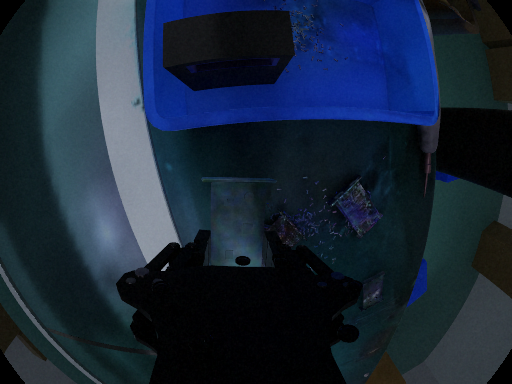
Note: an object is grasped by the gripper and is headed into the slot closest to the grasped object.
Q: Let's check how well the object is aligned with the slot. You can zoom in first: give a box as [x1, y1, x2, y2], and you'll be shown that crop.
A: [80, 0, 380, 300]
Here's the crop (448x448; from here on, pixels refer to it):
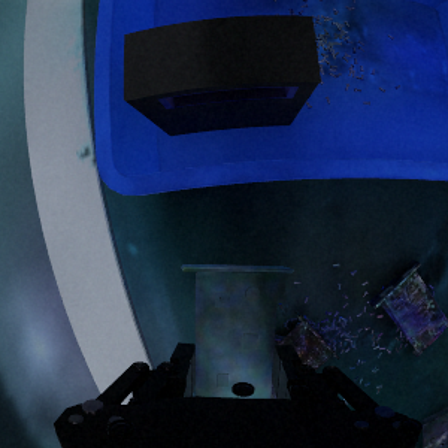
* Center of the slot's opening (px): [228, 95]
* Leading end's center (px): [237, 266]
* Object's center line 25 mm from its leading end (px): [235, 325]
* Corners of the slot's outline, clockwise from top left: [165, 98], [290, 87], [286, 97], [173, 107]
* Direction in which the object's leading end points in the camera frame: [0.05, -0.99, -0.16]
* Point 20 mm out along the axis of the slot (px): [231, 142]
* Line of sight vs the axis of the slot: 70.9°
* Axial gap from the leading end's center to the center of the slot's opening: 69.6 mm
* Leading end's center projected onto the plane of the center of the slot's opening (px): [223, 96]
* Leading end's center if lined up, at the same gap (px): [242, 266]
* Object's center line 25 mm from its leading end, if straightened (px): [243, 323]
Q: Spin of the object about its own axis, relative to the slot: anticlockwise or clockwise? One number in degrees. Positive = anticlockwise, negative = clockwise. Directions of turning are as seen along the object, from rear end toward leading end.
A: -14.2
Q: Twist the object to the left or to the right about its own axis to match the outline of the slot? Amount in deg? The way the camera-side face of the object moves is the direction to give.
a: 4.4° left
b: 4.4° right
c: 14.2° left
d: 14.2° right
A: c
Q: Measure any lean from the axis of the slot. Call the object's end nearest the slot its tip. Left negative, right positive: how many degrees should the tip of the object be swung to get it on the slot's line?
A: -7.9°
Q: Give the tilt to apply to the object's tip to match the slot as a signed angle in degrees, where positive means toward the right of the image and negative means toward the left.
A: -7.9°
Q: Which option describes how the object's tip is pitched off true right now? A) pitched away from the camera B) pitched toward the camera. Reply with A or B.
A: A
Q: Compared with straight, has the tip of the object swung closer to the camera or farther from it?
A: farther
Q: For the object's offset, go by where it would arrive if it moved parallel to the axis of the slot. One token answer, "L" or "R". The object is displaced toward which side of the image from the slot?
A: L
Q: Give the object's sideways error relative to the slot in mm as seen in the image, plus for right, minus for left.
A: -1.8 mm
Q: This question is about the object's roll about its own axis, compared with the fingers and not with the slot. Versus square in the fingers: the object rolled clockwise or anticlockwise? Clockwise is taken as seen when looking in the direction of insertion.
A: Clockwise
